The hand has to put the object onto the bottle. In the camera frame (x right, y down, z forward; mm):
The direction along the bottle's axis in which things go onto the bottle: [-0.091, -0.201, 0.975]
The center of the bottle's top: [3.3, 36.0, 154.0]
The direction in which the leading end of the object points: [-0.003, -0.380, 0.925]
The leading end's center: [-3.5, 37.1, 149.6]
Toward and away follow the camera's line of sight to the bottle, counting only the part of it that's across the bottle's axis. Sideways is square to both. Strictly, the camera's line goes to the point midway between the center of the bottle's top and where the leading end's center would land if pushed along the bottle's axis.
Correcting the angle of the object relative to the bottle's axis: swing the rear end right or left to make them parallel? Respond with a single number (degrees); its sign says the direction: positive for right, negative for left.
7
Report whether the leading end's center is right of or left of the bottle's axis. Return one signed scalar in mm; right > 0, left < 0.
-7
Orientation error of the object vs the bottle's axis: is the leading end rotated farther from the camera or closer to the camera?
Closer
